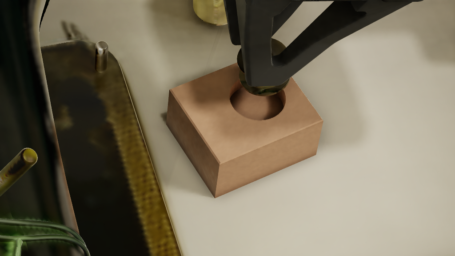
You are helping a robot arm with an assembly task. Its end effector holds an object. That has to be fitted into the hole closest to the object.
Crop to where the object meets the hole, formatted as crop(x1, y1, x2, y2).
crop(210, 30, 330, 150)
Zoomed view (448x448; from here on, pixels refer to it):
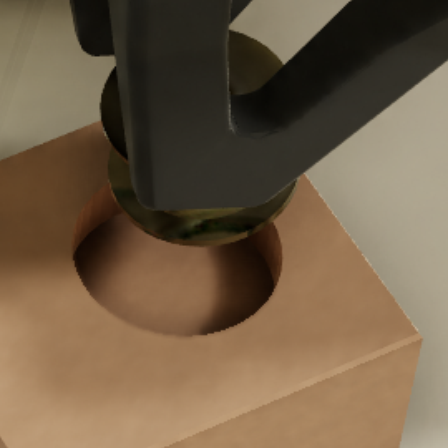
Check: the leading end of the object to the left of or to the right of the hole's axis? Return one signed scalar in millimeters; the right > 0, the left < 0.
1.5
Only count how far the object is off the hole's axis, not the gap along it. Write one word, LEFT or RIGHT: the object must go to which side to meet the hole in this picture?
LEFT
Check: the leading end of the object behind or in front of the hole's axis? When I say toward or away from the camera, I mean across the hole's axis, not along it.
Behind
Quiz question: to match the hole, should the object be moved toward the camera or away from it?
Toward it
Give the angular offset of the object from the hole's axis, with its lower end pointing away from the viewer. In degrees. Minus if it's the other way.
2
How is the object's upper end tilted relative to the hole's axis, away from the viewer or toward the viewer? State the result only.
Toward
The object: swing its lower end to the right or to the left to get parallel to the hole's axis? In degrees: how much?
10° left
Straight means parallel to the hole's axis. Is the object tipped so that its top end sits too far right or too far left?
left
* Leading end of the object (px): x=204, y=169
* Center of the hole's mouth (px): x=177, y=250
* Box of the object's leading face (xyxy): [109, 93, 300, 246]
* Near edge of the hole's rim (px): x=163, y=334
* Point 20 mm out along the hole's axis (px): x=196, y=135
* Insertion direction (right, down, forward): [-0.08, 0.58, 0.81]
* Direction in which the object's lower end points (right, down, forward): [0.08, 0.58, 0.81]
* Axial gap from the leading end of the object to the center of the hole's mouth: 9.2 mm
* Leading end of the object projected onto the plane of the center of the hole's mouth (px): x=195, y=221
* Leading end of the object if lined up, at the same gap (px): x=185, y=198
